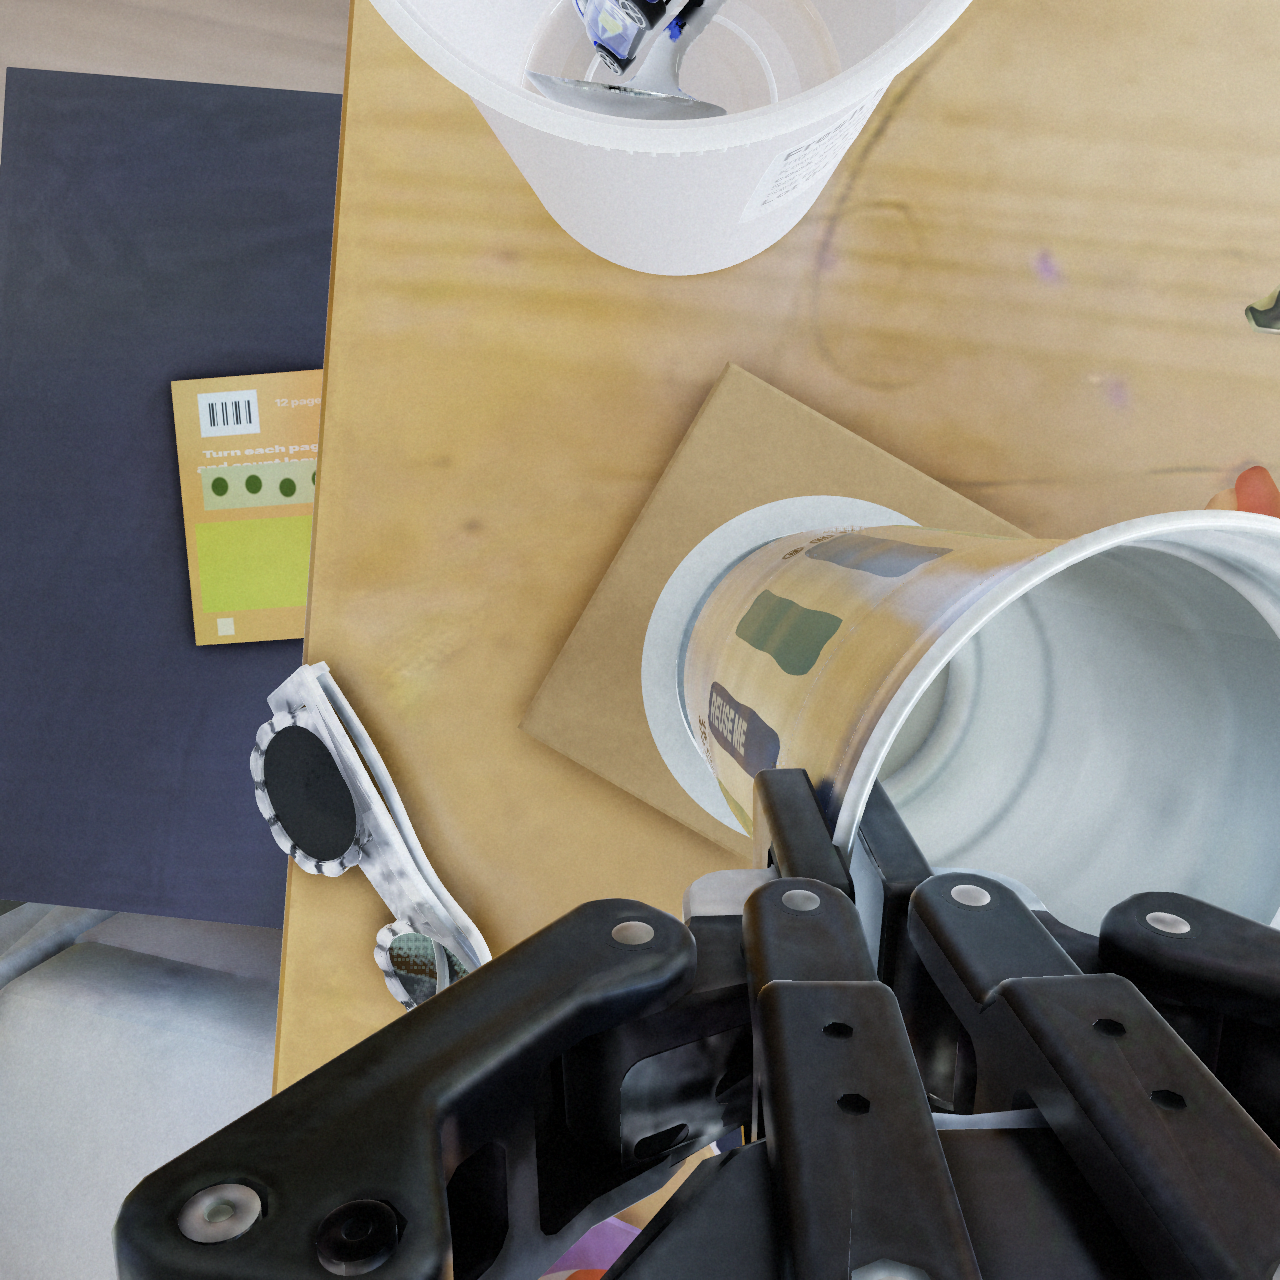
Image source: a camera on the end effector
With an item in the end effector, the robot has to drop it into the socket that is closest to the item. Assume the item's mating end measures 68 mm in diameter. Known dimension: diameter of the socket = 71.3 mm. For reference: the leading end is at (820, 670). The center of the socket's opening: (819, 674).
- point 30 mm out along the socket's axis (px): (834, 685)
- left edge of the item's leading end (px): (681, 679)
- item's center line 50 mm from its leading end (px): (919, 730)
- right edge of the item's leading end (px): (951, 662)

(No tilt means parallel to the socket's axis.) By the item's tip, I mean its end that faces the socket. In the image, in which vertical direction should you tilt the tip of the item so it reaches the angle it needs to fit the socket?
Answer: Down

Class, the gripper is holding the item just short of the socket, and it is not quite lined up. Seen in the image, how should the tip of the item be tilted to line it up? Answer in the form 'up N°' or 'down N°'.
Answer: down 9°

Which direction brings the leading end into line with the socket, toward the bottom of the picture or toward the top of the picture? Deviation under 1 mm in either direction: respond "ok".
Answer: down

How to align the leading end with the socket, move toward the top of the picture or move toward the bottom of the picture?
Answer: down
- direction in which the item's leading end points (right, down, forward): [-0.23, -0.20, 0.95]
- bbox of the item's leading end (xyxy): [682, 528, 951, 806]
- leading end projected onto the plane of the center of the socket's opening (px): (809, 663)
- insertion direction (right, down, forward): [0.04, -0.05, 1.00]
